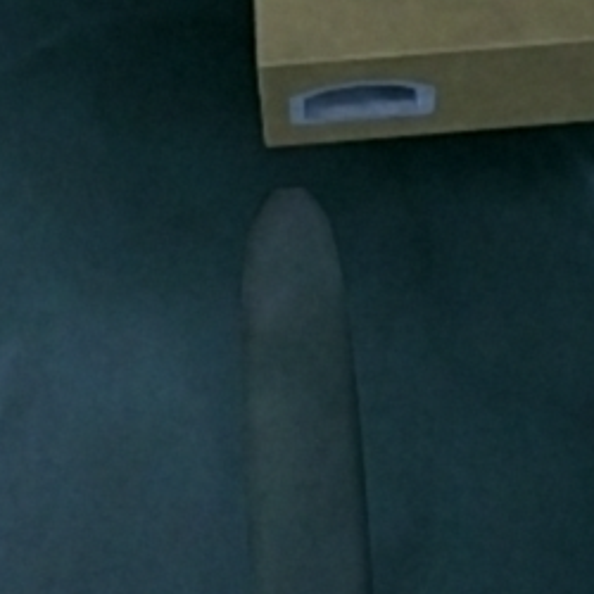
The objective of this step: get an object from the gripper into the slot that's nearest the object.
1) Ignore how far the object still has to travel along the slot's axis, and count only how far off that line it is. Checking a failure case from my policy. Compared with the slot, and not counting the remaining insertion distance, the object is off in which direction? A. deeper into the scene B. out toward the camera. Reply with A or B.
A
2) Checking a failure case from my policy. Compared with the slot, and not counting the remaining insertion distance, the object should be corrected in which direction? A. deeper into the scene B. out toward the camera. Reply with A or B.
B
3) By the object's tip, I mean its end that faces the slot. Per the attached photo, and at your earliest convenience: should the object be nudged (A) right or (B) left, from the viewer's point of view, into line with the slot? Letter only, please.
A
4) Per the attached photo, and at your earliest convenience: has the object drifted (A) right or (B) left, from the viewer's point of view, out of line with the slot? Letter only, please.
B
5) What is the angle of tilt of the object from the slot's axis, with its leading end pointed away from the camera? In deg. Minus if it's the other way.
+10
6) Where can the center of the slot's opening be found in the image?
(362,100)
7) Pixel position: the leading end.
(287,194)
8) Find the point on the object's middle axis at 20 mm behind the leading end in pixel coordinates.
(297,365)
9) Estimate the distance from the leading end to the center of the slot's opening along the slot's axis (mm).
10.4 mm
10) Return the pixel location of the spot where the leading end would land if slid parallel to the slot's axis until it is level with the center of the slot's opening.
(282,117)
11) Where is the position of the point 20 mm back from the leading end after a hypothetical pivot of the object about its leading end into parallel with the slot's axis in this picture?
(298,384)
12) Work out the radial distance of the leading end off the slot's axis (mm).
10.5 mm
